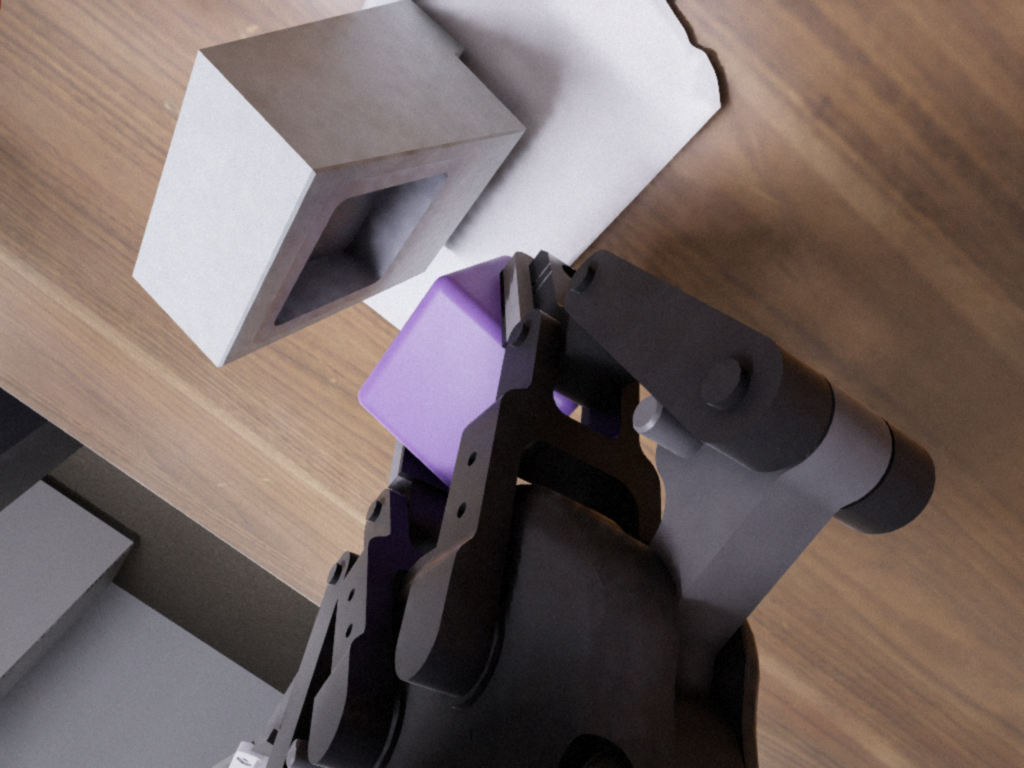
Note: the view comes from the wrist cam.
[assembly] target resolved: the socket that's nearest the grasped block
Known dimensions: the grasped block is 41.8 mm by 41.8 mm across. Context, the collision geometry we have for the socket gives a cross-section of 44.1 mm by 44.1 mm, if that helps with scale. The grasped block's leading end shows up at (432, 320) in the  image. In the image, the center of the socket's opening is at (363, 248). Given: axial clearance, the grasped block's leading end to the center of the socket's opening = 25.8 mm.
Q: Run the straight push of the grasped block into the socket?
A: Not yet. Tilt the grasped block's back end 4° left and 2° to the far side, pivoting on its leading end. Roll it 10° counterclockwise, as seen from its back end. Then push it straight in.
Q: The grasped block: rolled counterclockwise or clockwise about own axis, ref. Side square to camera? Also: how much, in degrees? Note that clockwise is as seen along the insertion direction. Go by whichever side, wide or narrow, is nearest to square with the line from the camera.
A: counterclockwise, 28°
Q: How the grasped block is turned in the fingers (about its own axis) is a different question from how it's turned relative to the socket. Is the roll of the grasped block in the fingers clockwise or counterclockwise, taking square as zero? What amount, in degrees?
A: clockwise, 1°
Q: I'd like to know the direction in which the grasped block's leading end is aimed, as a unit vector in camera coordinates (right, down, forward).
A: [-0.74, -0.67, 0.07]
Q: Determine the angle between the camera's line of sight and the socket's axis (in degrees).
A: 71°
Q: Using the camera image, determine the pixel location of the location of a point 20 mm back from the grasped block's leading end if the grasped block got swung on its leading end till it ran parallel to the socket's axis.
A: (485, 376)
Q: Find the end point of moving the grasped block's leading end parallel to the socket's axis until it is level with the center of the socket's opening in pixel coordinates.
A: (364, 248)
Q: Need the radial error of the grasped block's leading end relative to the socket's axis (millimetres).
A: 1 mm
